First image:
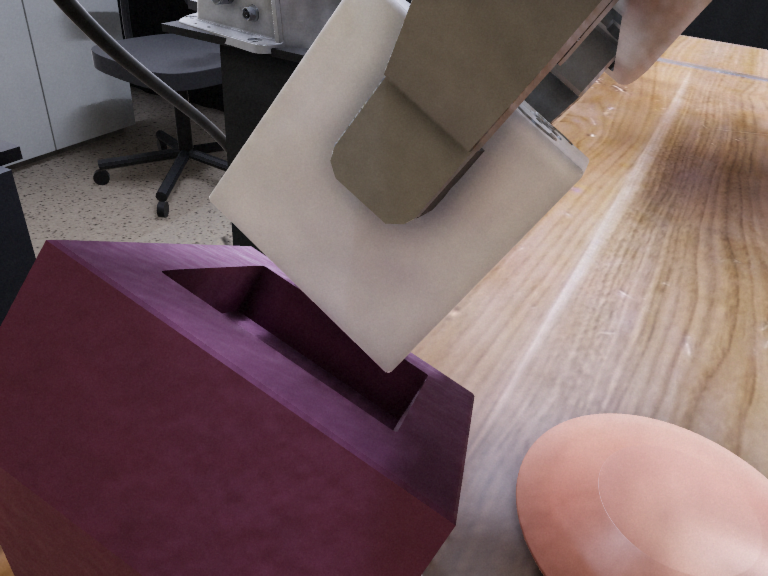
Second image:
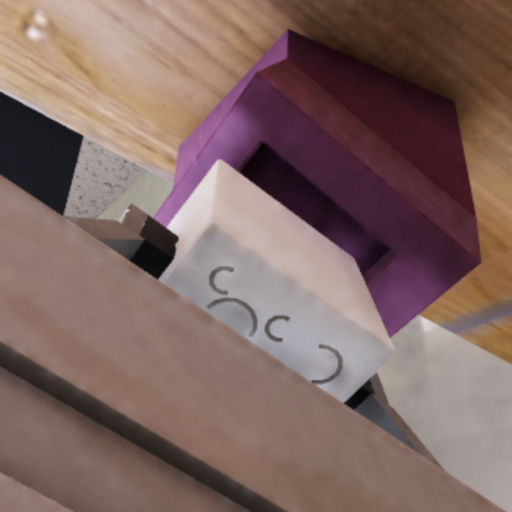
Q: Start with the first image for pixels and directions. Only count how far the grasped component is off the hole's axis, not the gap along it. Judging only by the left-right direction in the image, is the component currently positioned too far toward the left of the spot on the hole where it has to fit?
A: Yes
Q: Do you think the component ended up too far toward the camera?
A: No
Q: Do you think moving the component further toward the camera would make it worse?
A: No
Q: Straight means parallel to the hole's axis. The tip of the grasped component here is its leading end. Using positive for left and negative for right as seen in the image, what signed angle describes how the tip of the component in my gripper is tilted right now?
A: 8°
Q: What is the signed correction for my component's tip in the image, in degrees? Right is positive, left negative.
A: 8°
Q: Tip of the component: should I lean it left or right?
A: Right.
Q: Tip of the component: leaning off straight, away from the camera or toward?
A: Away
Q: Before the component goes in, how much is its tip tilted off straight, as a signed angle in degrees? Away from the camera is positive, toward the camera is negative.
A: +16°
